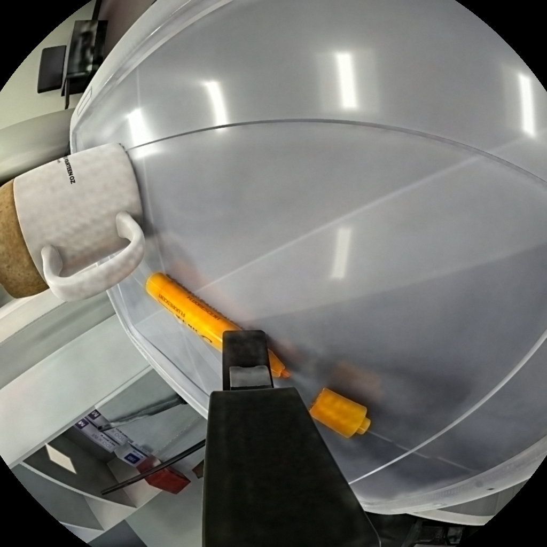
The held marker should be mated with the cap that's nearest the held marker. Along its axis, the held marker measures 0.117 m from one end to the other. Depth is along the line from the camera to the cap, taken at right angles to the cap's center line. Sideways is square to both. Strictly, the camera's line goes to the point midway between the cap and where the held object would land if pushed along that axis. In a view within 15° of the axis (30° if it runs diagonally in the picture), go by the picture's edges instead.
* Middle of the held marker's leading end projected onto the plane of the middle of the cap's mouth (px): (320, 394)
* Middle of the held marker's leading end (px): (289, 376)
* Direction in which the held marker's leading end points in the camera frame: [0.83, 0.40, -0.39]
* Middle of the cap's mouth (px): (316, 400)
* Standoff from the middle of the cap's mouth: 18.4 mm

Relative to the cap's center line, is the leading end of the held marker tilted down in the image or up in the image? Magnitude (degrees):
Up, 1.8 degrees
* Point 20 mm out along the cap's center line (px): (283, 380)
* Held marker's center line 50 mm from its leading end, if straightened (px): (218, 327)
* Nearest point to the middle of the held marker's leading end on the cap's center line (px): (285, 382)
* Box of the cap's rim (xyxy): [308, 389, 323, 411]
